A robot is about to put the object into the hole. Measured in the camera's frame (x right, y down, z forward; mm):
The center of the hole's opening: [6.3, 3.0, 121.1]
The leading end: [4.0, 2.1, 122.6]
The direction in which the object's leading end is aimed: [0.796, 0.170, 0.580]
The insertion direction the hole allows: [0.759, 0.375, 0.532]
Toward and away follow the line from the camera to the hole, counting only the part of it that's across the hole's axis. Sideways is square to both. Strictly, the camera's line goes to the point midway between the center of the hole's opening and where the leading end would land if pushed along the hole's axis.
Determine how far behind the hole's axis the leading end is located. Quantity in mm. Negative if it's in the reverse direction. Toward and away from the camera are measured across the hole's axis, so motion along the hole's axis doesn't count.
2.6

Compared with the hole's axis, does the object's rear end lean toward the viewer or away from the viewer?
Toward

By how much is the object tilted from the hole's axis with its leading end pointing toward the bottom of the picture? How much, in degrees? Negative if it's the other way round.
-12
